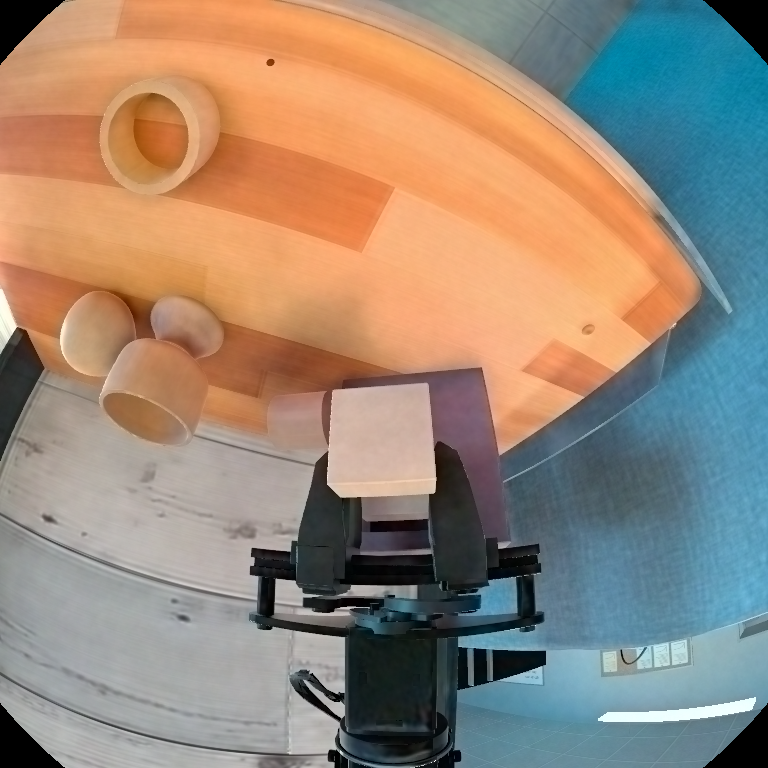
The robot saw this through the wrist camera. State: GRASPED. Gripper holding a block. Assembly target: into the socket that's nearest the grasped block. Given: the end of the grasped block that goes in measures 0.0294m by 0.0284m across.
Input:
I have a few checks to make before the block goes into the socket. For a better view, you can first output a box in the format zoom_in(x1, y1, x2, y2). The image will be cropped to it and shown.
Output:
zoom_in(330, 320, 550, 540)
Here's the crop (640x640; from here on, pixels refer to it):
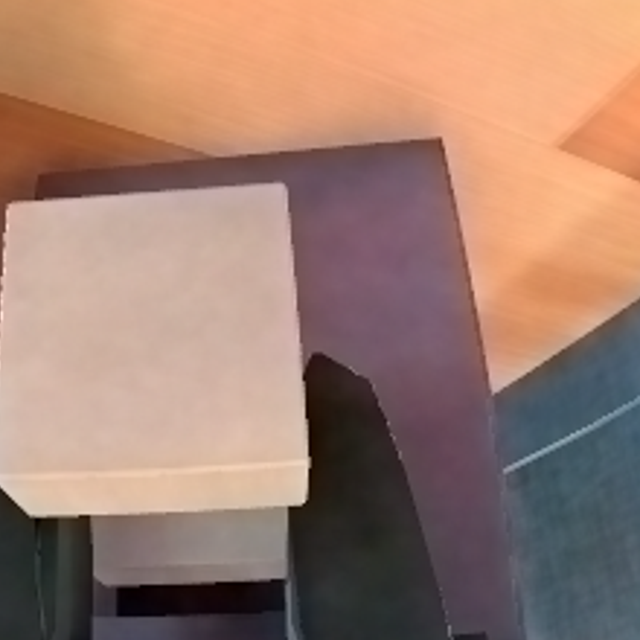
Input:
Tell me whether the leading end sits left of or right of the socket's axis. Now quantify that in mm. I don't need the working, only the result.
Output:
3.9 mm right
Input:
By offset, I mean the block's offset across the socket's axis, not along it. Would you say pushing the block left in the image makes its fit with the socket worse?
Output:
No
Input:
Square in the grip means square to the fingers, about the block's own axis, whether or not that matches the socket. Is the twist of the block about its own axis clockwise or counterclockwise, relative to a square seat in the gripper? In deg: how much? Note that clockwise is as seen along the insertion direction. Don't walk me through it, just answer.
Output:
1.0 deg counterclockwise
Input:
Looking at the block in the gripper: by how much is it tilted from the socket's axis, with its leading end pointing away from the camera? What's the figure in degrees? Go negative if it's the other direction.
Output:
+5.9
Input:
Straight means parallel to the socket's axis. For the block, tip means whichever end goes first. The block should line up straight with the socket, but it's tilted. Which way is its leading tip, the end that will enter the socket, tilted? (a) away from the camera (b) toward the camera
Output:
a
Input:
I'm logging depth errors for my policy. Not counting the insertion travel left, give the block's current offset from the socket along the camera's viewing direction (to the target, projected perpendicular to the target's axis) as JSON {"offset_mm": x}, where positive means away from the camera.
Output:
{"offset_mm": 2.6}
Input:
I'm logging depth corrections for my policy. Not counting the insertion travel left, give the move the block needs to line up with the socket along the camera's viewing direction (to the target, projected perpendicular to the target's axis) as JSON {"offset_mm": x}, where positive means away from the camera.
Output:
{"offset_mm": -2.6}
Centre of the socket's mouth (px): [183, 519]
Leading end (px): [198, 487]
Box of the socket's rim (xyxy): [85, 423, 284, 617]
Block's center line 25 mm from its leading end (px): [182, 439]
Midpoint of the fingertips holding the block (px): [181, 384]
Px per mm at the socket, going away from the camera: 6.2
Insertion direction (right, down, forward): [0.15, 0.60, 0.79]
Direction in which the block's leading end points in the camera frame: [0.12, 0.52, 0.84]
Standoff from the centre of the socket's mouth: 3.6 mm
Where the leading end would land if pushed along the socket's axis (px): [201, 495]
